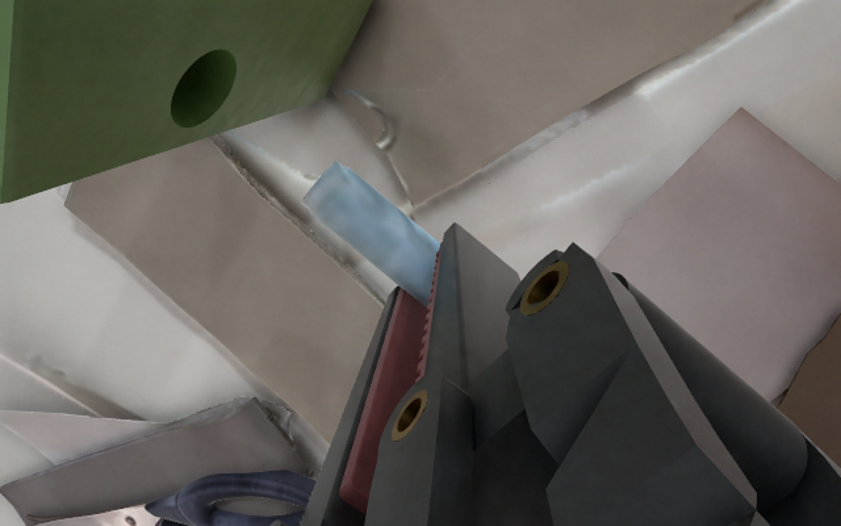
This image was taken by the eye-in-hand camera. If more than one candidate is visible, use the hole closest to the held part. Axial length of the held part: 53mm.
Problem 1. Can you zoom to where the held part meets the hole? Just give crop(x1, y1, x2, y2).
crop(110, 40, 480, 410)
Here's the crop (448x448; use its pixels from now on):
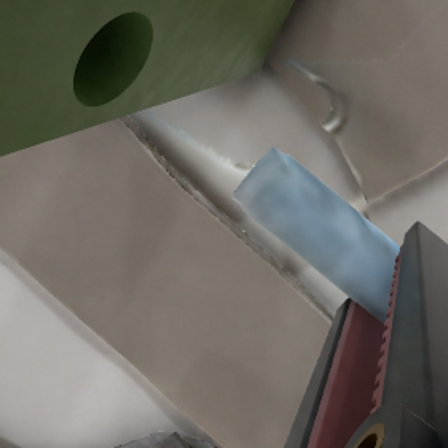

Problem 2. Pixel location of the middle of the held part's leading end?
[251, 170]

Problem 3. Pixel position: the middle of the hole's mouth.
[114, 61]

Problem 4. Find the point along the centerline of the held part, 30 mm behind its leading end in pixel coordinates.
[360, 260]

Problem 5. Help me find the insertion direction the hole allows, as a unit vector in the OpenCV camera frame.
[-0.79, -0.62, -0.02]

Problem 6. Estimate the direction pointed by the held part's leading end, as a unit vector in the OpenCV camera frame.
[-0.76, -0.63, -0.15]

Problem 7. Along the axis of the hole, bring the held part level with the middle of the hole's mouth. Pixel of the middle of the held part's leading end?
[126, 73]

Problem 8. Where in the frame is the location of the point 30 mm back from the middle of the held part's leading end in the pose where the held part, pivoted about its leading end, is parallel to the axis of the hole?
[363, 258]

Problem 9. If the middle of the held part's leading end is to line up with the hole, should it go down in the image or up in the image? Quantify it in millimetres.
Up, 0.5 mm

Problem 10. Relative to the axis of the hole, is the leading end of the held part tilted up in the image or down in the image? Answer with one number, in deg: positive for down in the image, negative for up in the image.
-1

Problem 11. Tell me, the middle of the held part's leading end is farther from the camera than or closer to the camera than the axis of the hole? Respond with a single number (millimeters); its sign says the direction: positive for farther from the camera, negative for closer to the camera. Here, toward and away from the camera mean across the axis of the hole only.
6.2

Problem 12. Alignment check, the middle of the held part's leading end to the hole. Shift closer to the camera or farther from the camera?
Closer

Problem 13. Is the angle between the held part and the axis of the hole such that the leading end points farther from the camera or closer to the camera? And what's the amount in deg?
Closer, 7°
